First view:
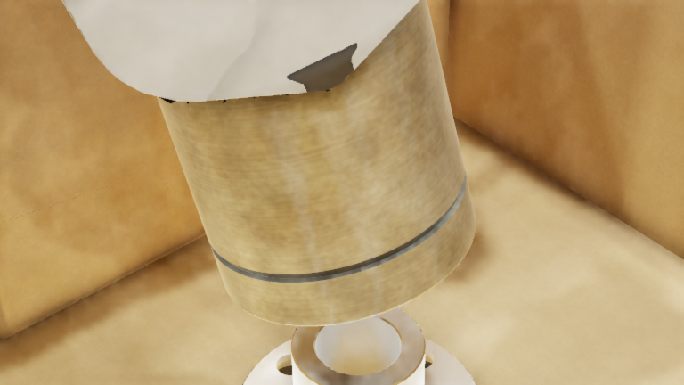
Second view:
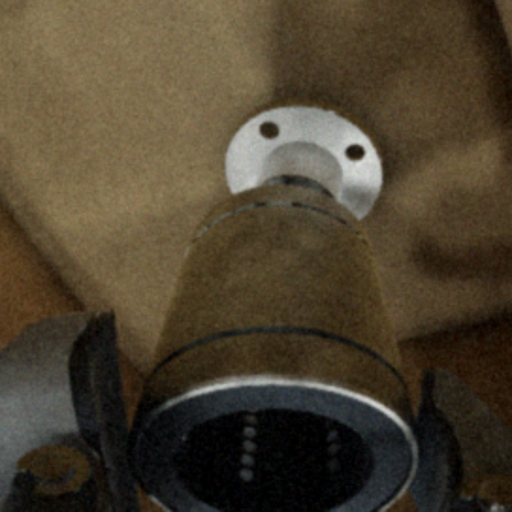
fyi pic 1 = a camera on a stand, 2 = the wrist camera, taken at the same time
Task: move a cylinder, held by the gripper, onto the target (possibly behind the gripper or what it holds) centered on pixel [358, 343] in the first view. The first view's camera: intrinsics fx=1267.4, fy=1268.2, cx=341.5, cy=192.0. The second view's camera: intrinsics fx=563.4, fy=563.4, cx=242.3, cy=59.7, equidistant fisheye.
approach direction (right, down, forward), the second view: [0.22, -0.38, 0.90]
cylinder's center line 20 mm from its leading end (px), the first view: (324, 160)
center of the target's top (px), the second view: (293, 212)

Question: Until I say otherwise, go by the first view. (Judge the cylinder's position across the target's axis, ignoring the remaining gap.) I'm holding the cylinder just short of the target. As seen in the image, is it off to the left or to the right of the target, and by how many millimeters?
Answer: To the left, 2 mm

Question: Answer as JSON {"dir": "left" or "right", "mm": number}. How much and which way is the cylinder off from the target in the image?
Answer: {"dir": "left", "mm": 2}
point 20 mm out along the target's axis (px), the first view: (357, 271)
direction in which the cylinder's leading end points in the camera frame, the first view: [0.24, 0.83, 0.51]
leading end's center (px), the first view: (348, 245)
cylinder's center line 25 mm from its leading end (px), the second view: (277, 323)
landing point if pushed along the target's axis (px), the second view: (293, 208)
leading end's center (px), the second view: (279, 267)

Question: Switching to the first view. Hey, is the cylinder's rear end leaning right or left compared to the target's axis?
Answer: left

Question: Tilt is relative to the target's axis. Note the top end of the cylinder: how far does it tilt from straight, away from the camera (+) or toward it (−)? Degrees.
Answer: 6°

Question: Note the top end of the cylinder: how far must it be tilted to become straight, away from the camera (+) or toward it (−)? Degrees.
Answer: -6°
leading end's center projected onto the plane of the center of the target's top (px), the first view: (350, 344)

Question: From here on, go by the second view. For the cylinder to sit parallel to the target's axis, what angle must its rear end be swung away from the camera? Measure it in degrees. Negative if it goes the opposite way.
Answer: +12
